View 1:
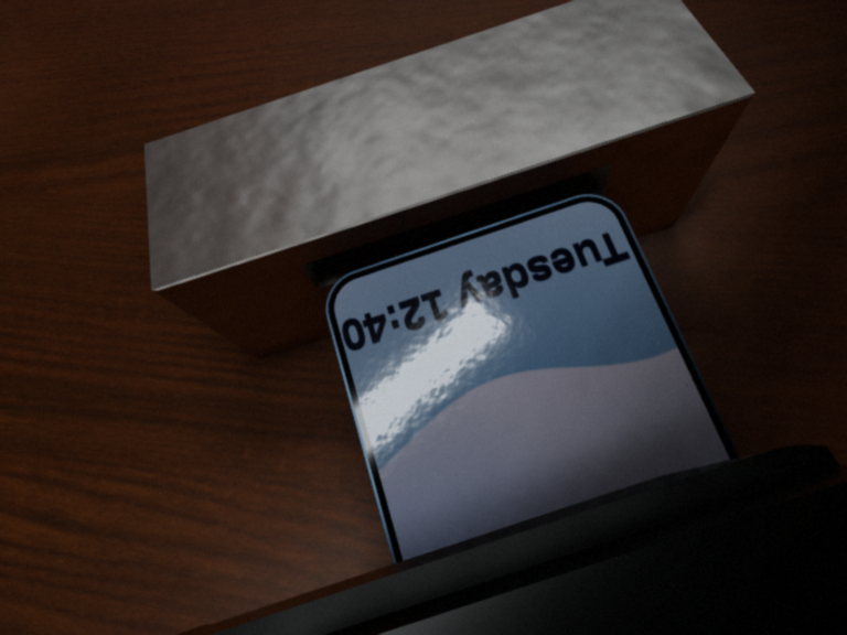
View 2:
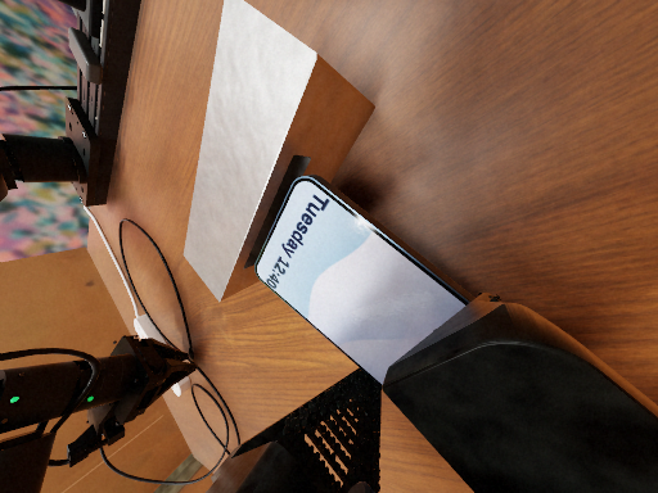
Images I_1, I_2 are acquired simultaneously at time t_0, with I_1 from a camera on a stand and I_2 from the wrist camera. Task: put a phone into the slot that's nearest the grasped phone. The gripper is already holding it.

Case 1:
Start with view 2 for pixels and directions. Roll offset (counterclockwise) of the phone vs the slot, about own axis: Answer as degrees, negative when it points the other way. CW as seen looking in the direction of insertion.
0.4

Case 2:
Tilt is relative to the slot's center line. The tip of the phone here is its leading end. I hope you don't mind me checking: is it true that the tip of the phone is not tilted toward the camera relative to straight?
No

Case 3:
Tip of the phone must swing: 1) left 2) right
2

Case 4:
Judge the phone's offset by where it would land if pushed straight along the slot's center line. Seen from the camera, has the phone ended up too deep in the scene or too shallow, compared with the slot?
Too shallow

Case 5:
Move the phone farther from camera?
Yes

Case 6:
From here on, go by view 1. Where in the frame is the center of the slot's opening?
[456, 229]

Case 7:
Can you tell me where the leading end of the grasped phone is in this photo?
[463, 239]

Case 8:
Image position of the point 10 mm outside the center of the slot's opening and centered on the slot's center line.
[468, 261]

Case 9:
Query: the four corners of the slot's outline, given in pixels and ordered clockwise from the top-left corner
[299, 265], [612, 163], [601, 196], [317, 288]

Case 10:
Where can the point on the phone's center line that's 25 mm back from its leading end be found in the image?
[496, 330]

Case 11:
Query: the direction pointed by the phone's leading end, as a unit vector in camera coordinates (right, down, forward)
[-0.30, -0.92, 0.26]

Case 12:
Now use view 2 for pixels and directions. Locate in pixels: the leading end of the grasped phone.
[274, 227]

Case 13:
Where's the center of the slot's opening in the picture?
[272, 221]

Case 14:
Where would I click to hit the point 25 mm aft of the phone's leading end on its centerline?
[309, 256]

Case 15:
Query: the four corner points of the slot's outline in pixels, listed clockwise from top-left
[293, 154], [311, 157], [259, 262], [242, 269]

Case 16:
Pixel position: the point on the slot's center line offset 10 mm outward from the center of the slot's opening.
[283, 233]

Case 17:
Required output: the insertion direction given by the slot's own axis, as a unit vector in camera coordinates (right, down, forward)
[-0.69, -0.69, 0.21]

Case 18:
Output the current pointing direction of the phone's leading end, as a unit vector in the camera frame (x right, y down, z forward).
[-0.77, -0.63, 0.09]

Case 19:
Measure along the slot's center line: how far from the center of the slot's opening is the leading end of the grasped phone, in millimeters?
4.5 mm

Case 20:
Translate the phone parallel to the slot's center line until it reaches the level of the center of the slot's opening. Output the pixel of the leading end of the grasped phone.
[269, 221]

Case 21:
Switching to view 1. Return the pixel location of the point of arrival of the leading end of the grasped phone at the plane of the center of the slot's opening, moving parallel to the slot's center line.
[457, 224]

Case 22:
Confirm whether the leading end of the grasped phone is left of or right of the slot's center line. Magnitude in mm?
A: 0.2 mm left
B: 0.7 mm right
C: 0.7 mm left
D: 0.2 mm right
B

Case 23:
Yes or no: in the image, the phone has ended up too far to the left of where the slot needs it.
No
